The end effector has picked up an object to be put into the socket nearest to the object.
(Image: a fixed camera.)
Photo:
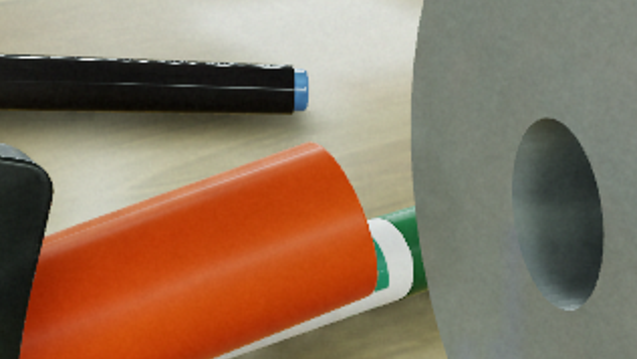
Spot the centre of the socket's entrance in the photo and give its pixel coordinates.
[556, 214]
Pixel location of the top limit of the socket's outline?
[542, 118]
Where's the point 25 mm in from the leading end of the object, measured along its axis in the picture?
[63, 323]
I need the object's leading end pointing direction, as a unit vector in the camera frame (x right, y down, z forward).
[0.82, -0.36, 0.45]
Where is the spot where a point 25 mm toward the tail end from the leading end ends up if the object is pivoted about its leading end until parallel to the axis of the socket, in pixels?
[48, 257]
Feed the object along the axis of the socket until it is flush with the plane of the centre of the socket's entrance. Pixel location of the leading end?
[506, 197]
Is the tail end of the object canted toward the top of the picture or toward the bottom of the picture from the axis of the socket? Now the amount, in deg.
Down, 13°
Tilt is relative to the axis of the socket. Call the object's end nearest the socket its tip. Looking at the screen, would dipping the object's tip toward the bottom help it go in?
Yes
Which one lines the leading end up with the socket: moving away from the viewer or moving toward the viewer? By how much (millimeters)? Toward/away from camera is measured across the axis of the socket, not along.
Toward, 9.4 mm
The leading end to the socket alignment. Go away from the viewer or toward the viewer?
Toward
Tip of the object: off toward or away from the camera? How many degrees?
Toward, 3°
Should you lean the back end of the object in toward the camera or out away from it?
toward
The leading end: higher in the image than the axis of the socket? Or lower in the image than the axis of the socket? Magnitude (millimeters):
Higher, 2.1 mm
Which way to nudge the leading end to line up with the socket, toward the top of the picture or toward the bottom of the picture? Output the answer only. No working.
Down
